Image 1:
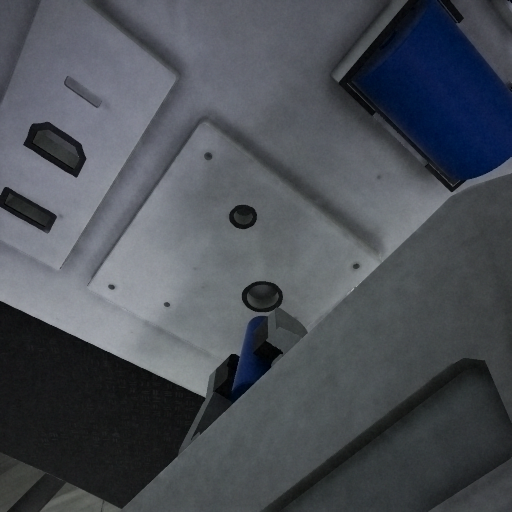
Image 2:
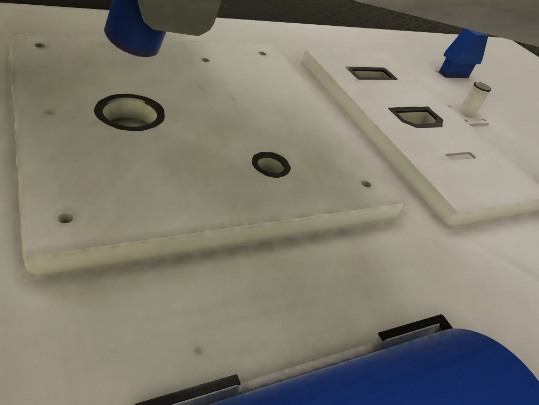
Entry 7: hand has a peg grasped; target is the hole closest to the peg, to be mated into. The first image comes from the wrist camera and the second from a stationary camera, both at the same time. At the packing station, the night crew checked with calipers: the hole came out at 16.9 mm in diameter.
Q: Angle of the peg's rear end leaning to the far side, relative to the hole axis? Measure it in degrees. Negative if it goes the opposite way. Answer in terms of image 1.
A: -15
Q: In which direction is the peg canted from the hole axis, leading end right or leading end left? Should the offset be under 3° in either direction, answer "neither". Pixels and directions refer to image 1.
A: right
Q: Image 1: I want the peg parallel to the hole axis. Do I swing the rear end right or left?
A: right
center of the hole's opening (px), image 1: (262, 297)
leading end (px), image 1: (263, 330)
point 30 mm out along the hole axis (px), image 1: (263, 339)
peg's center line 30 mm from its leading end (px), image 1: (257, 368)
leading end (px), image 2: (132, 40)
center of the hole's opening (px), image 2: (130, 111)
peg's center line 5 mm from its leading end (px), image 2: (137, 25)
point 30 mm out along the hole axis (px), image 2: (133, 20)
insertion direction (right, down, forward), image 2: [-0.22, 0.73, 0.65]
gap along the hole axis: 24 mm
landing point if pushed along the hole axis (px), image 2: (130, 111)
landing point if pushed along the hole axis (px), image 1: (262, 297)
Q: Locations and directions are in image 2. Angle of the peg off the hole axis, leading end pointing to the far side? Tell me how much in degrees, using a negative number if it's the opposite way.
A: 6
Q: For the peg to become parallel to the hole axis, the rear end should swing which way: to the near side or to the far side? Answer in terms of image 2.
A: far side
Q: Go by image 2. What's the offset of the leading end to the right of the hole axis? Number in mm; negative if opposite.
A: 0
